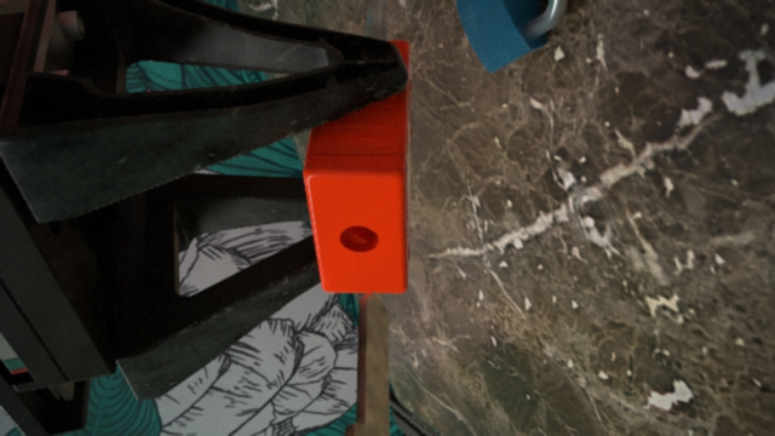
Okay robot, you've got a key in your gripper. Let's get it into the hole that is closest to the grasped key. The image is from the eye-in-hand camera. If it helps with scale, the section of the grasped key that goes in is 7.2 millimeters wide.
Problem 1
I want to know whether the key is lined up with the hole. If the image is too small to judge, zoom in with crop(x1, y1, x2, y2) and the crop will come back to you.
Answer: crop(200, 126, 510, 436)
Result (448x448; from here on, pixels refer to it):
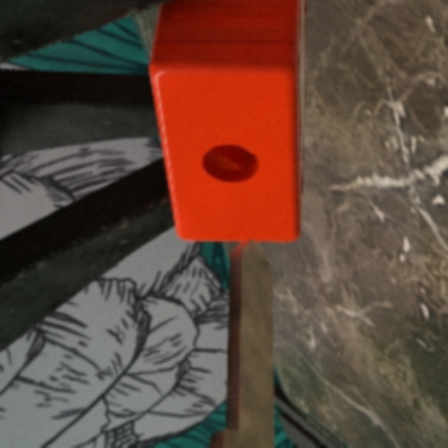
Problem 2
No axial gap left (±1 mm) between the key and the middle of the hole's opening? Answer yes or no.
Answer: no
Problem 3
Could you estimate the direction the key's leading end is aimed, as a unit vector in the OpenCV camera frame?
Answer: [0.00, -0.75, 0.66]
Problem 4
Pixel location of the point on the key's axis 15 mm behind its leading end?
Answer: [250, 341]
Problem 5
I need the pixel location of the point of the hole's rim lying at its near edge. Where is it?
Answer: [231, 144]
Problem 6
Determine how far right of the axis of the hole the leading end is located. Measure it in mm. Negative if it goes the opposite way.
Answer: 3.9
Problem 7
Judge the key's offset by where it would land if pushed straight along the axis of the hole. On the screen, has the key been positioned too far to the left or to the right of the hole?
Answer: It has been positioned too far to the right.
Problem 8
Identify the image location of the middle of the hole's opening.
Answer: [230, 163]
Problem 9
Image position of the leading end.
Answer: [251, 244]
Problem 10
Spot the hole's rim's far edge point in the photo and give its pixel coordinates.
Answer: [229, 182]
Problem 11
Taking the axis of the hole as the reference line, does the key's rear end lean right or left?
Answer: right
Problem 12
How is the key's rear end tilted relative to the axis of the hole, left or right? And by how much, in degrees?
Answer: 3° right
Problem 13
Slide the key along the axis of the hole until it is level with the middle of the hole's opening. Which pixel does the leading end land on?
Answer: [257, 165]
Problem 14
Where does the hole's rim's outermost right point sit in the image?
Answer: [259, 166]
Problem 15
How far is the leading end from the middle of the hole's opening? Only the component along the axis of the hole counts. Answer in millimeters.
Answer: 14.5 mm
